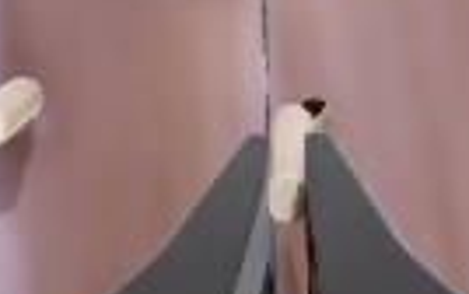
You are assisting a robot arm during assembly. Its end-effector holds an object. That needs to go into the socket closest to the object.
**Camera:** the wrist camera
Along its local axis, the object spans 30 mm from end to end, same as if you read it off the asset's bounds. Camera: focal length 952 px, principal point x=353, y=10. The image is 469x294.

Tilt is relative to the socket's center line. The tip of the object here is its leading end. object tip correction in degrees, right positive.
-3

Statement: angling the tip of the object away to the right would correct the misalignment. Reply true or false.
false

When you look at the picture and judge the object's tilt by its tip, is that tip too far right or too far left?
The tip is too far right.

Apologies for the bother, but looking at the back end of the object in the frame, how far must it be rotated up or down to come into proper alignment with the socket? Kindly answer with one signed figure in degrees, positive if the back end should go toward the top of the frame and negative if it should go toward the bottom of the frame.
+4°

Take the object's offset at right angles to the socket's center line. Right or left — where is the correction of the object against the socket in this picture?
Right

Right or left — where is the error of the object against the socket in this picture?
Left
